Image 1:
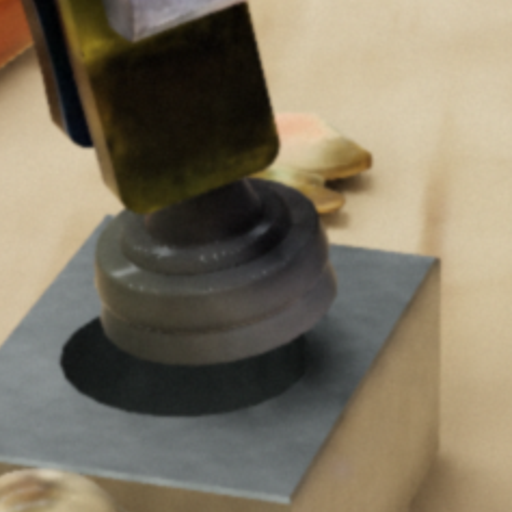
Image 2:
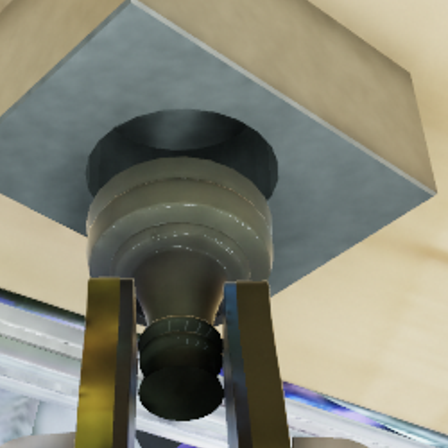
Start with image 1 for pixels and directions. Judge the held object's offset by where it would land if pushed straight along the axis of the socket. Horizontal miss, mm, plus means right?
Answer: 4.5 mm
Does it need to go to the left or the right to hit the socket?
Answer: left
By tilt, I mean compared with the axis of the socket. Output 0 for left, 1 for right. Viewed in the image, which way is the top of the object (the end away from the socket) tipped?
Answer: 0
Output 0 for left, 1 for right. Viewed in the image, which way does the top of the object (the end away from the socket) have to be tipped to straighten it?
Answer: 1
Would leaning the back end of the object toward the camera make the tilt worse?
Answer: Yes
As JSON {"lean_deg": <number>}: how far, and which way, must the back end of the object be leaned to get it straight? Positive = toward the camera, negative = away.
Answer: {"lean_deg": -4}
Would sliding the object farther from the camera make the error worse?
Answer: Yes
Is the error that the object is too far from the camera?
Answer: Yes
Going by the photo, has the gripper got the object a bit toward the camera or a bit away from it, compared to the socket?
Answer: A bit away from the camera, 1.2 mm.
